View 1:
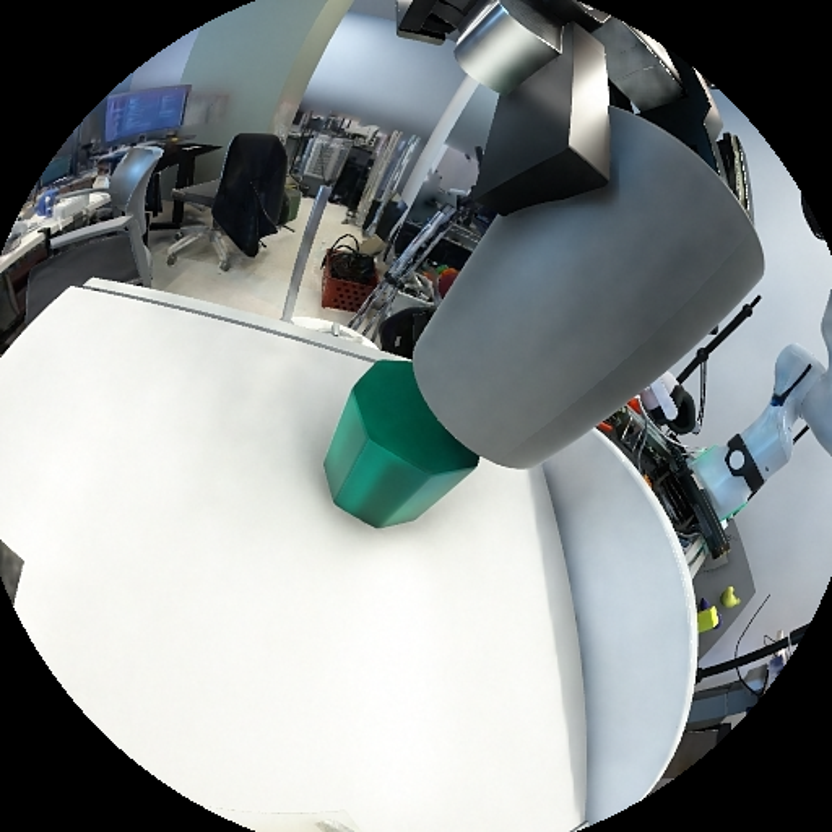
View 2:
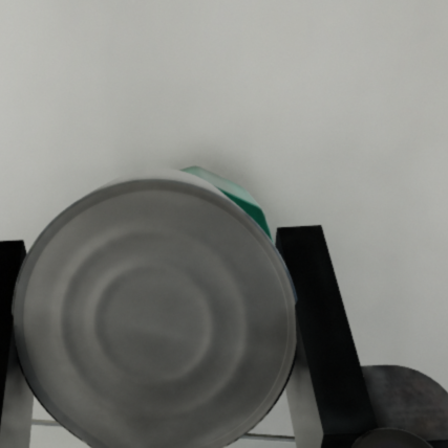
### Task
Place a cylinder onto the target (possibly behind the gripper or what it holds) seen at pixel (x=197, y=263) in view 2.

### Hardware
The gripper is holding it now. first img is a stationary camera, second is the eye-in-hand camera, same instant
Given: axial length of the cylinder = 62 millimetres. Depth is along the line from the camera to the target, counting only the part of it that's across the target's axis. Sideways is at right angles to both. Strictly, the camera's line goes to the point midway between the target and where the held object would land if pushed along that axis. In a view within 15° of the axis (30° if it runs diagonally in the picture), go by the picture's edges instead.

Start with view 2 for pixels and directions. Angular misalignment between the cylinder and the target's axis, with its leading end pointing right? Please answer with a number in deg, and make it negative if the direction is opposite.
1
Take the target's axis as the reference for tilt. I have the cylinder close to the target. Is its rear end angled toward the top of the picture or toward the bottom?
Top
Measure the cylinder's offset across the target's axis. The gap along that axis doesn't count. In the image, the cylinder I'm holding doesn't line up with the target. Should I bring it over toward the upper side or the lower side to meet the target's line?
lower
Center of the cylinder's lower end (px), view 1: (490, 390)
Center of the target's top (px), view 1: (426, 408)
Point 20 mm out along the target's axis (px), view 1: (463, 354)
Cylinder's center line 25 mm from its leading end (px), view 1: (558, 318)
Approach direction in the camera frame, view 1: [-0.41, 0.60, 0.68]
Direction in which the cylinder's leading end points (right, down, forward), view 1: [-0.43, 0.54, 0.72]
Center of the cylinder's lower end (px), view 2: (158, 261)
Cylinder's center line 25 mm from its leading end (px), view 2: (156, 280)
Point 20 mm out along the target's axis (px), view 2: (202, 284)
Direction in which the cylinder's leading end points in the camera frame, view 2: [0.07, -0.07, 1.00]
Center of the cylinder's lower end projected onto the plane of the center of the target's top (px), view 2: (158, 247)
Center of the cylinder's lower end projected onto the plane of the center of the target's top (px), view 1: (459, 427)
